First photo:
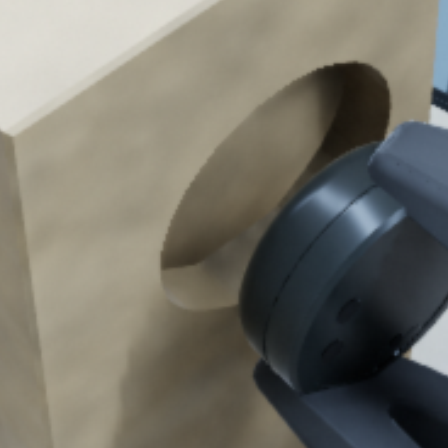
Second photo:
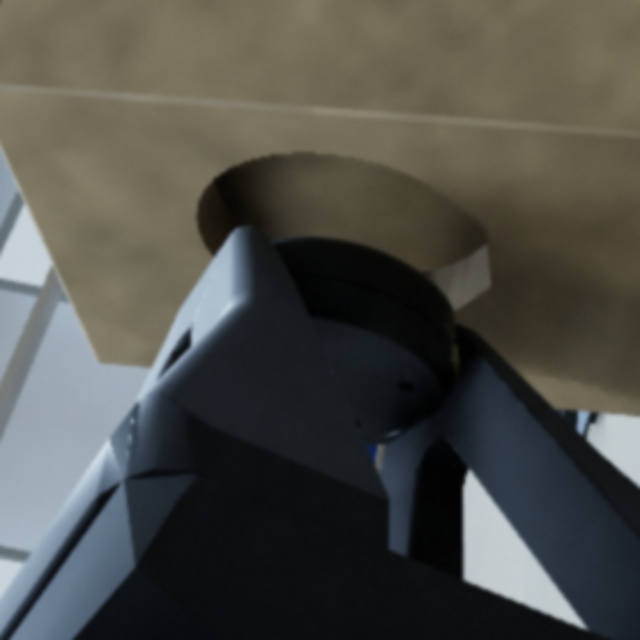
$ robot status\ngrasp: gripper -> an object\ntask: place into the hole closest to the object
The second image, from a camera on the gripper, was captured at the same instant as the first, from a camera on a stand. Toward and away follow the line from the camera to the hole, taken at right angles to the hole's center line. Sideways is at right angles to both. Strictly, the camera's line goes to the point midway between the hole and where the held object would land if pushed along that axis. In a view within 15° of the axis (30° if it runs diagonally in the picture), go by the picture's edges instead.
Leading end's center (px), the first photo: (317, 225)
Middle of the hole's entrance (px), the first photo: (278, 190)
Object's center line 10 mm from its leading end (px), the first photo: (378, 281)
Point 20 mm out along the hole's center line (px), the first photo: (401, 300)
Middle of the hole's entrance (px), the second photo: (345, 244)
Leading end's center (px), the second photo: (338, 289)
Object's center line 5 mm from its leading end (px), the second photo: (330, 326)
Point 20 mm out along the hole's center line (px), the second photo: (312, 391)
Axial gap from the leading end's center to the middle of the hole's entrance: 6.3 mm
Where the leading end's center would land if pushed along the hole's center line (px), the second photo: (348, 244)
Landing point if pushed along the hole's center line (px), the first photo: (279, 191)
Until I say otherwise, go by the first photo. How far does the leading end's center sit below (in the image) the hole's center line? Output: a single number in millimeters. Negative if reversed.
0.1
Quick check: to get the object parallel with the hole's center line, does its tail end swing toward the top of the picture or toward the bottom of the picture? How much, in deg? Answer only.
0 deg
